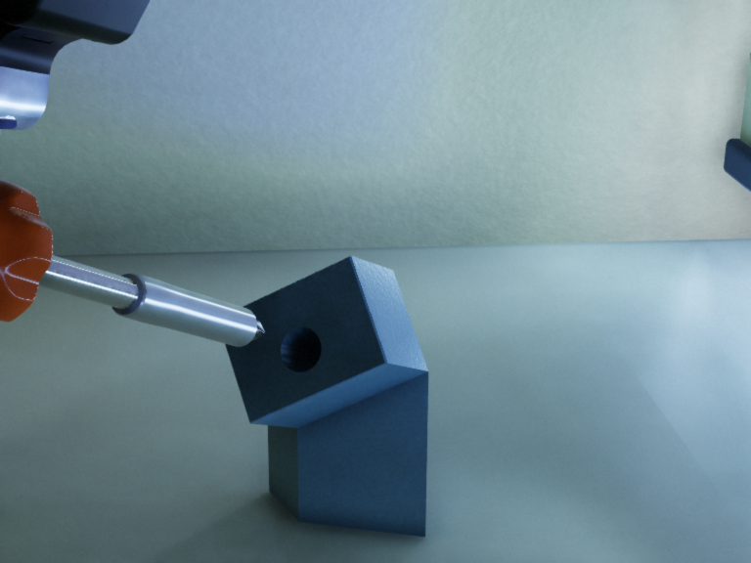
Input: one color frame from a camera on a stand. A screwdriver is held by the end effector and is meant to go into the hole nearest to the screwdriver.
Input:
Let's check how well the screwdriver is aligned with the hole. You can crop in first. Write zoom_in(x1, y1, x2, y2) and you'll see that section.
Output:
zoom_in(180, 250, 360, 430)
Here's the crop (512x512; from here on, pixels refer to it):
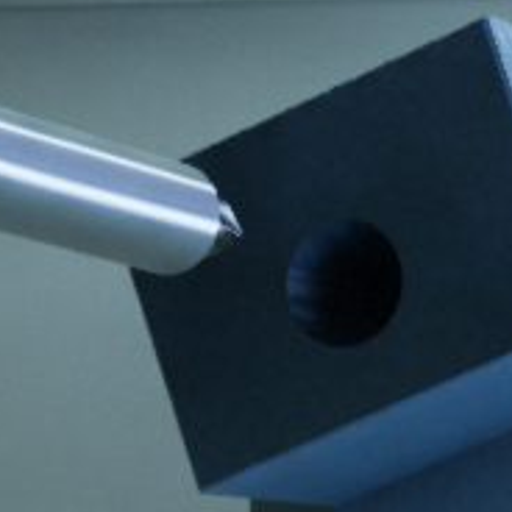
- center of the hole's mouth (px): [343, 283]
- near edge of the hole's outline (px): [400, 294]
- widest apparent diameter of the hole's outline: 130 px
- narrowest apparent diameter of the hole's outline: 115 px
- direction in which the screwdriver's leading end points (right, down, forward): [0.46, 0.18, 0.87]
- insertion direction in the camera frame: [0.40, 0.13, 0.91]
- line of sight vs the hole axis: 27.2°
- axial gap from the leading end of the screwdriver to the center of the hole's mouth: 0.0223 m
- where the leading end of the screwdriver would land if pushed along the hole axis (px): [349, 261]
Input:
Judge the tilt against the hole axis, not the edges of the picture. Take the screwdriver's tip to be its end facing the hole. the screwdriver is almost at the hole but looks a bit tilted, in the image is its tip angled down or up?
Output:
its tip is angled down.
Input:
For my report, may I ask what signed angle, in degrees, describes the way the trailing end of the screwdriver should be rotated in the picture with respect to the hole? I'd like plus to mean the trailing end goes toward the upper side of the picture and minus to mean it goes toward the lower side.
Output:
-2.4°
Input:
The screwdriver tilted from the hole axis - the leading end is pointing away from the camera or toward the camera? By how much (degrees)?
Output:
toward, 3.9°
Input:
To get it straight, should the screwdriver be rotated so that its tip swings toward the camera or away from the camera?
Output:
Away from the camera
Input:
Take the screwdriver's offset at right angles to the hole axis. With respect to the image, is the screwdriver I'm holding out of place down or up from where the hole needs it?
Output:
up
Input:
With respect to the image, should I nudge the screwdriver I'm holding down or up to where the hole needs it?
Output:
down
